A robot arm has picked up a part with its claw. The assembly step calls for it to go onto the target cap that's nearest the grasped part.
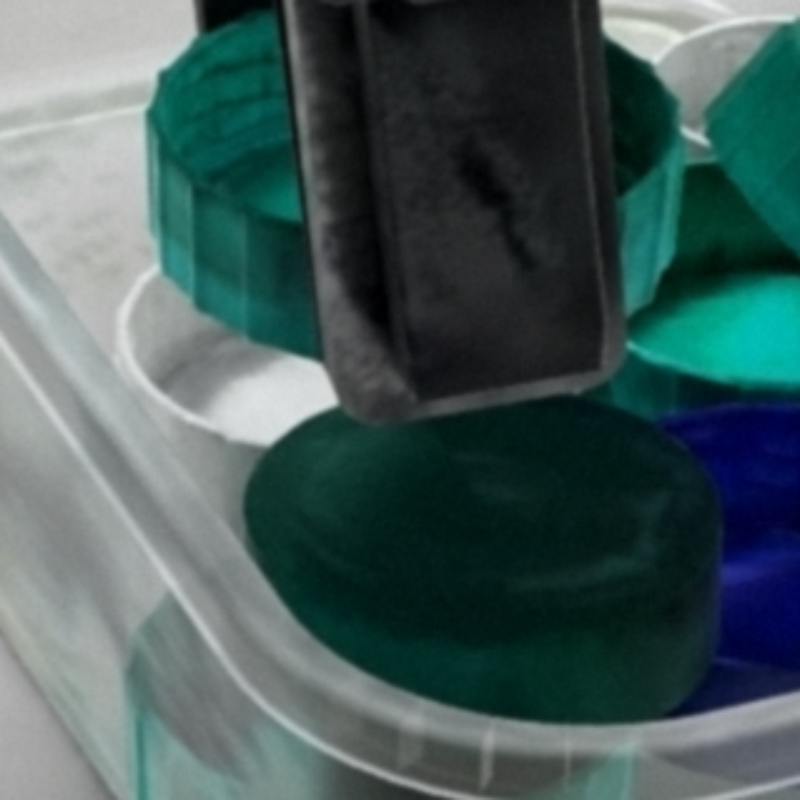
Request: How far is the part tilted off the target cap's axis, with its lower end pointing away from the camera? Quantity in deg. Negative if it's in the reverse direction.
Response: -0.7
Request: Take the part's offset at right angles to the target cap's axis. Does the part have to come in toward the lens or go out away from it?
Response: out
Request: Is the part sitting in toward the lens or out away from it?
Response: in
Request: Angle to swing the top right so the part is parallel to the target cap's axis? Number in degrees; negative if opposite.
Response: -0.2
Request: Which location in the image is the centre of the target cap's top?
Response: (483, 504)
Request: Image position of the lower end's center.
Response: (411, 250)
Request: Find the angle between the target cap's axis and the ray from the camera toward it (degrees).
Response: 57.3°
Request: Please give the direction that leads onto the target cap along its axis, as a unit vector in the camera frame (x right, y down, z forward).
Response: [-0.04, 0.88, 0.48]
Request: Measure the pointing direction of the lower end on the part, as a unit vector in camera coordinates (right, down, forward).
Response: [-0.05, 0.88, 0.47]
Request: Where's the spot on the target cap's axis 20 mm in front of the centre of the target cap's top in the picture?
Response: (492, 284)
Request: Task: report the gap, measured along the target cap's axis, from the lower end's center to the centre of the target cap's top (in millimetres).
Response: 23.2 mm
